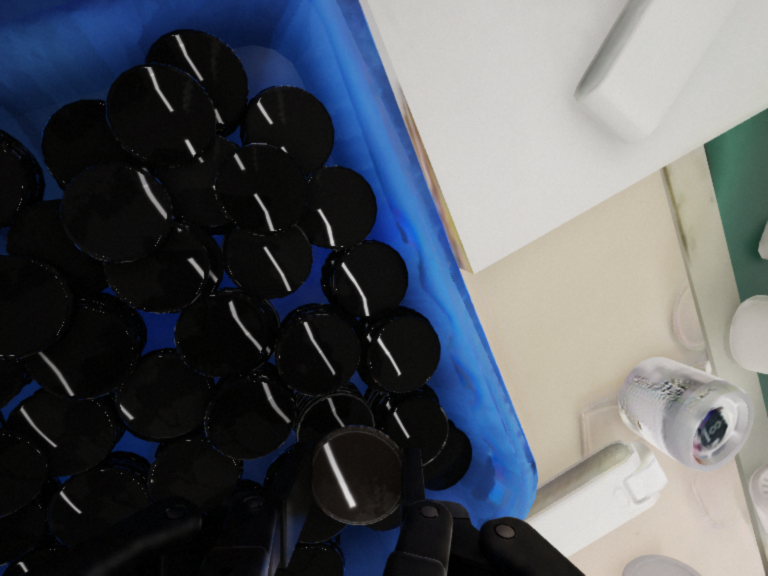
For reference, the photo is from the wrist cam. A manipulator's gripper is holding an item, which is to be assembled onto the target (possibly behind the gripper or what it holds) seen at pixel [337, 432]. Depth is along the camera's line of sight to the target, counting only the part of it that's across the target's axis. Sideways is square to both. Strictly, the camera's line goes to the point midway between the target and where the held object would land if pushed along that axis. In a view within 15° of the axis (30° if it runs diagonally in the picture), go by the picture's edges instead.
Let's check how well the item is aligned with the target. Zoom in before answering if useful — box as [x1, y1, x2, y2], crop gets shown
[240, 370, 440, 570]
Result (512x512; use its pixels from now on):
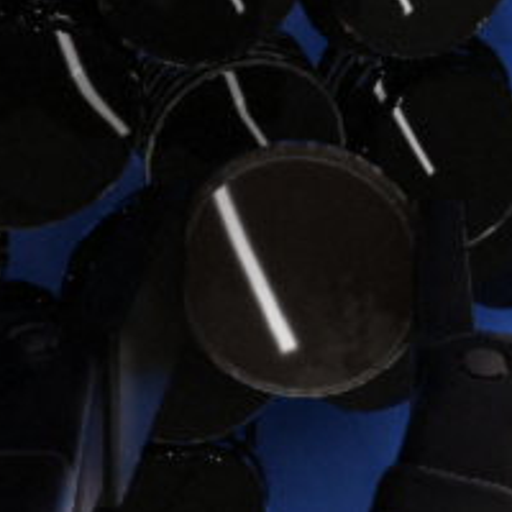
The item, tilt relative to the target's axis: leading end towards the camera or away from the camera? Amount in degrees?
14° away
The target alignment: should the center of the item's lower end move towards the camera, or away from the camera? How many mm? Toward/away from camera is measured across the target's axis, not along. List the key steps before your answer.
Leading end at x=301, y=263, target at x=249, y=160
Gap along the axis ≈ 35.2 mm
Pushed straight on, it lands at x=249, y=151
Its miss has a component of 8.2 px towards the camera
Scale that way ≈ 5.13 px/mm
Offset = 8.2 / 5.13 = 1.6 mm
Final answer: 1.6 mm away
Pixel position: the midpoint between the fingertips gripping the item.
x=302, y=255
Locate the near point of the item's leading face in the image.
x=257, y=145
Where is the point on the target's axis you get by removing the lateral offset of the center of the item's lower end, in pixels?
x=302, y=273
